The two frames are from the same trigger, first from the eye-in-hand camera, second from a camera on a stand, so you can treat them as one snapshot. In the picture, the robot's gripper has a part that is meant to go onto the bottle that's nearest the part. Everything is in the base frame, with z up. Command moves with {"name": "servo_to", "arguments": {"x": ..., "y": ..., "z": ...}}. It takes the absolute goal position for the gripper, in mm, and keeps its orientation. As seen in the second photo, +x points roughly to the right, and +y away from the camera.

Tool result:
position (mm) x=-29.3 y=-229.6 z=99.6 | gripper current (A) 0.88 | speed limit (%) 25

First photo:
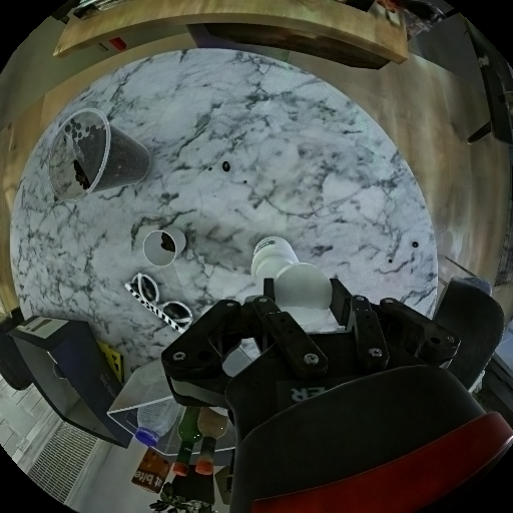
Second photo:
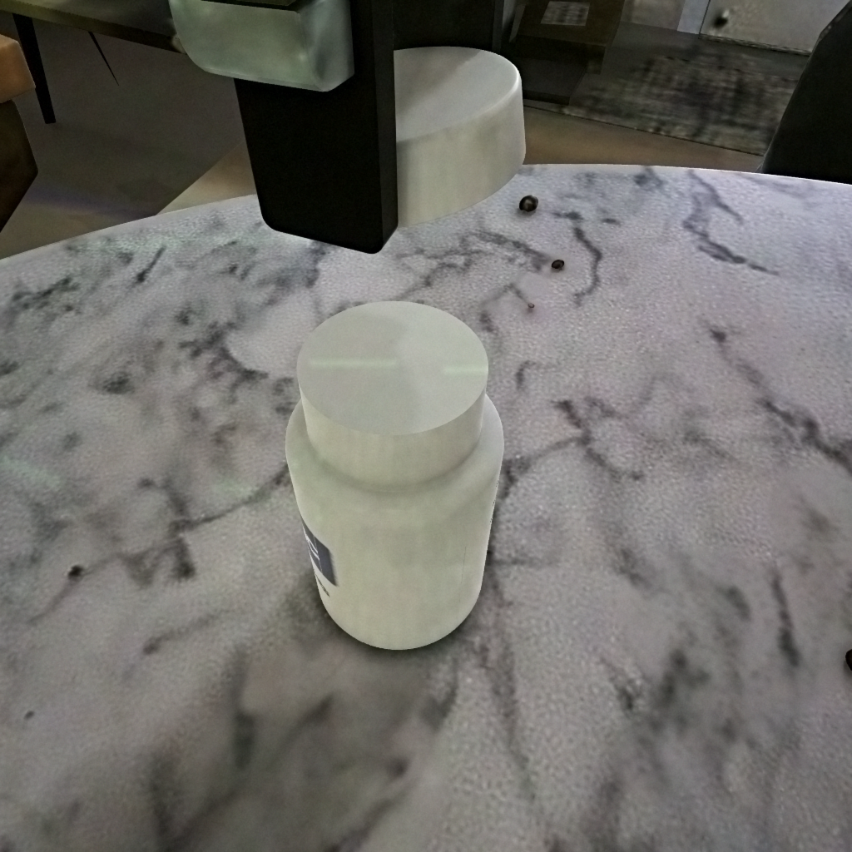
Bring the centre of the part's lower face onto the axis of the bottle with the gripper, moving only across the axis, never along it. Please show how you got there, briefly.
Now at x=-29.3 y=-229.6 z=99.6
Move by x=-2.1 y=-16.1 z=0.0
x: -29.3 - 2.1 = -31.4
y: -229.6 - 16.1 = -245.7
z: 99.6 + 0.0 = 99.6
So: {"name": "servo_to", "arguments": {"x": -31.4, "y": -245.7, "z": 99.6}}
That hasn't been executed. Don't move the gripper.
{"name": "servo_to", "arguments": {"x": -29.3, "y": -229.6, "z": 99.6}}
